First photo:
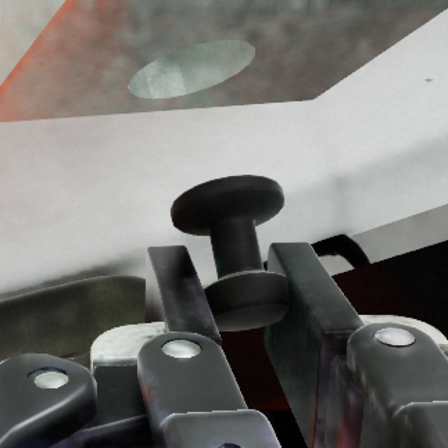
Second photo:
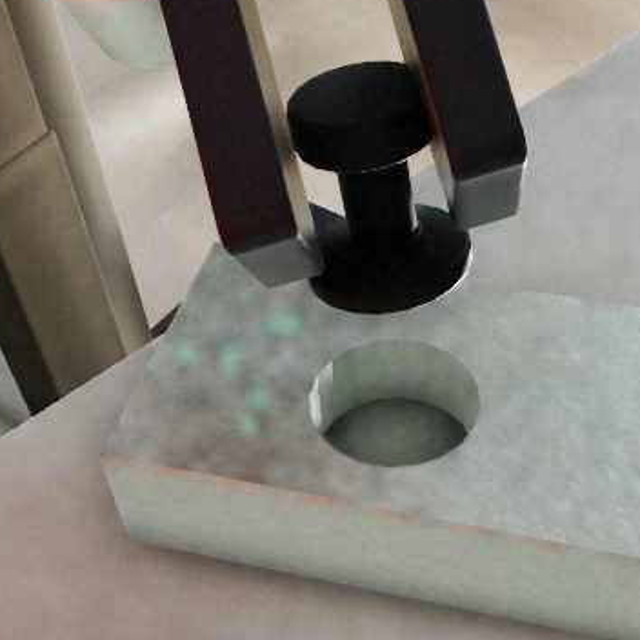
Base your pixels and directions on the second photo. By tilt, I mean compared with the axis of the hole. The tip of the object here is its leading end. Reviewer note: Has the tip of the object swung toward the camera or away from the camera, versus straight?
The tip has swung 8° toward the camera.

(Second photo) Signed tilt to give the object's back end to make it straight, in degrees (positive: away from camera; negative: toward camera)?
-8°

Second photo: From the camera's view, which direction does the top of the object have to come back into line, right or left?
Right
